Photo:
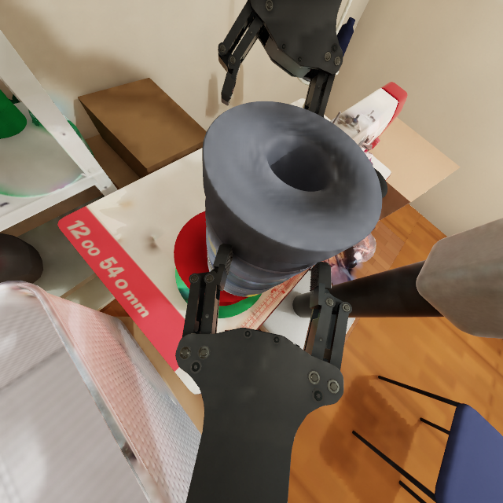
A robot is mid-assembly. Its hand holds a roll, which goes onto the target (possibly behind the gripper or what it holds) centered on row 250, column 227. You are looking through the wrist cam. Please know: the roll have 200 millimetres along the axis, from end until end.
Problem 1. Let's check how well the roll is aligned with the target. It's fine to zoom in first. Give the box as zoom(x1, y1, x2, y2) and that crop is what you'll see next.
zoom(40, 90, 350, 400)
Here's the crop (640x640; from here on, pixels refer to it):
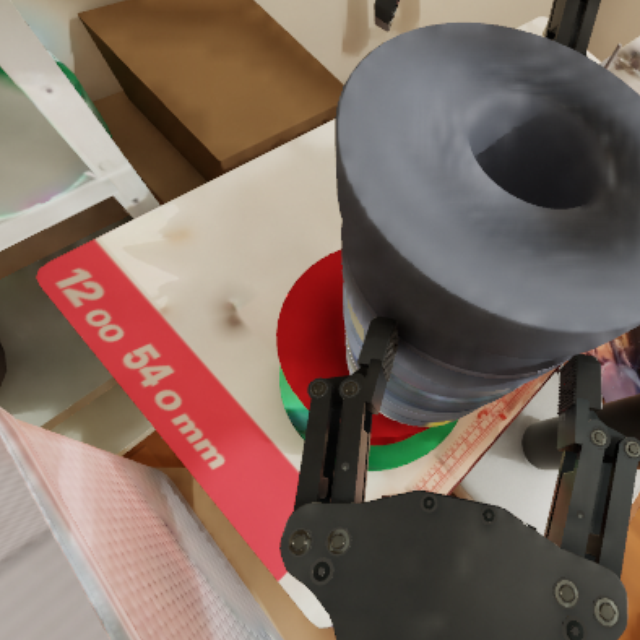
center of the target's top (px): (386, 330)
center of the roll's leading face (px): (423, 349)
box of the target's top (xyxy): [276, 242, 484, 436]
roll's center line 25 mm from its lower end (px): (430, 338)
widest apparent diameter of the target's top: 209 px
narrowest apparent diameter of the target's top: 193 px
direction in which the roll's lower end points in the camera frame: [-0.22, 0.37, 0.90]
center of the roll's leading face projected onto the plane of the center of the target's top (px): (422, 352)
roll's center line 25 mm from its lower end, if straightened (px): (429, 339)
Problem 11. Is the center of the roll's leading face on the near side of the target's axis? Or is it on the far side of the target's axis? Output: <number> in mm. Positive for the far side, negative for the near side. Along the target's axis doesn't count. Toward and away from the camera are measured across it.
-7
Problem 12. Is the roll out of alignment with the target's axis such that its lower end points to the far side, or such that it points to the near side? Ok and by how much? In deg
near side, 2°
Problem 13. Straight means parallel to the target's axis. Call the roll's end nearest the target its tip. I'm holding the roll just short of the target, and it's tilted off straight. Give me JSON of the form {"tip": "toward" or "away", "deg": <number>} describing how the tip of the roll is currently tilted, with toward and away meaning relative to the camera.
{"tip": "toward", "deg": 2}
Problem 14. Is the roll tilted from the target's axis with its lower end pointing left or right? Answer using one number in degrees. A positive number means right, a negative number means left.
0
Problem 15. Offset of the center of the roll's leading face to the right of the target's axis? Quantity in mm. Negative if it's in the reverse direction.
34
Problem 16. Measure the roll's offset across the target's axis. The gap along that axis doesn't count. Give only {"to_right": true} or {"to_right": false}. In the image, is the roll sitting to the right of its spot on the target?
{"to_right": true}
